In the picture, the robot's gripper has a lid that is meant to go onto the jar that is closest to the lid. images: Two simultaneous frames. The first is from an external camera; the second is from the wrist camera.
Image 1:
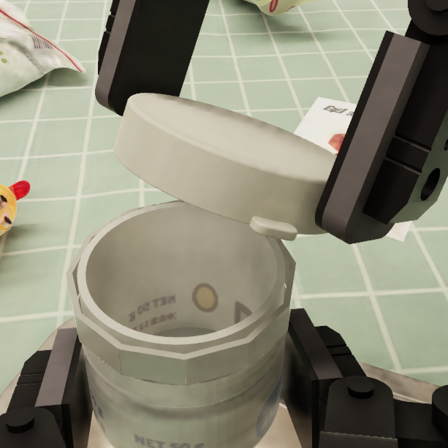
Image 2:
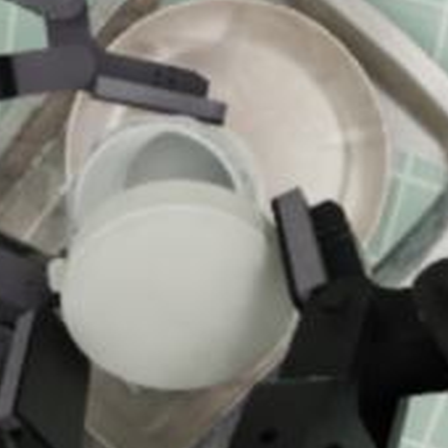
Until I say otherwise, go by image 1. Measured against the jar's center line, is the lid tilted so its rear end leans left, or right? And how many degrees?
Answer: right, 18 deg
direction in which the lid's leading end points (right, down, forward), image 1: [-0.32, 0.92, 0.24]

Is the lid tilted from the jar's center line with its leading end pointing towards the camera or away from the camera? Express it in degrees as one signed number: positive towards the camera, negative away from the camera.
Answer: 20

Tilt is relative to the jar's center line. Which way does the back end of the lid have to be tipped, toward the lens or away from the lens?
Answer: Toward the lens
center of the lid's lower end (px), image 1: (230, 184)
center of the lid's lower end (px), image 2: (168, 277)
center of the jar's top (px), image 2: (156, 212)
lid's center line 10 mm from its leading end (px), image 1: (245, 142)
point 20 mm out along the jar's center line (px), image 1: (179, 190)
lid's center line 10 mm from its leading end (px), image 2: (169, 303)

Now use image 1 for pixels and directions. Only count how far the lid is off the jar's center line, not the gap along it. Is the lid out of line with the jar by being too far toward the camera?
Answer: No

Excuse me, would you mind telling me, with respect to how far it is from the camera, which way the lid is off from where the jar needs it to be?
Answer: Too far from the camera
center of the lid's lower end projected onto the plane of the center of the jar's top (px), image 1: (229, 232)
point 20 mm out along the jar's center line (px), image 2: (135, 223)
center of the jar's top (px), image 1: (182, 262)
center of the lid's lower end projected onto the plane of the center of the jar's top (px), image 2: (181, 265)

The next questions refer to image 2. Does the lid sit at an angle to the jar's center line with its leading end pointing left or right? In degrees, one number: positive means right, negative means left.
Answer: -12
